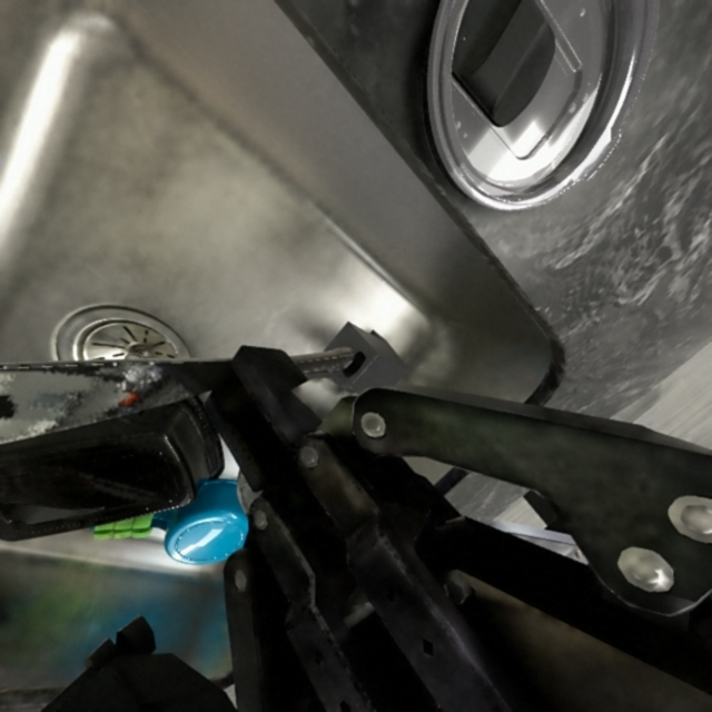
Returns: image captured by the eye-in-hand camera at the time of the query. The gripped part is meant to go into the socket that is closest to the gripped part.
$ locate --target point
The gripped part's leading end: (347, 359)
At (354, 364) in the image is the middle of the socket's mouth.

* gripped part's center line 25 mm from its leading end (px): (335, 360)
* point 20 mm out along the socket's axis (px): (338, 359)
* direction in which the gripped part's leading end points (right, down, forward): [0.31, -0.03, 0.95]
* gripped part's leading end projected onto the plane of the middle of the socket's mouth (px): (356, 362)
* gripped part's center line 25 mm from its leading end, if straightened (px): (326, 351)
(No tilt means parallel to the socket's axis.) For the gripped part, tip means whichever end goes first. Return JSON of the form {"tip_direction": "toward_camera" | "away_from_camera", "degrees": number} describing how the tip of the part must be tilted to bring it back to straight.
{"tip_direction": "toward_camera", "degrees": 21}
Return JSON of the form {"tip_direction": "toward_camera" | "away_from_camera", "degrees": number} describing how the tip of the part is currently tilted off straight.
{"tip_direction": "away_from_camera", "degrees": 21}
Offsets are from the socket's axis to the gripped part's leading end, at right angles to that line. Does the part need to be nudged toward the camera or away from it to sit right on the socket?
Away from it
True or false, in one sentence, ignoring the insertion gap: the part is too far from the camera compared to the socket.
False, it is not too far from the camera.
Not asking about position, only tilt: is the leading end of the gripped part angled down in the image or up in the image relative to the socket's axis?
up
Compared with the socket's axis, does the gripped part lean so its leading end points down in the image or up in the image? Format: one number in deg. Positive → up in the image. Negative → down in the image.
9
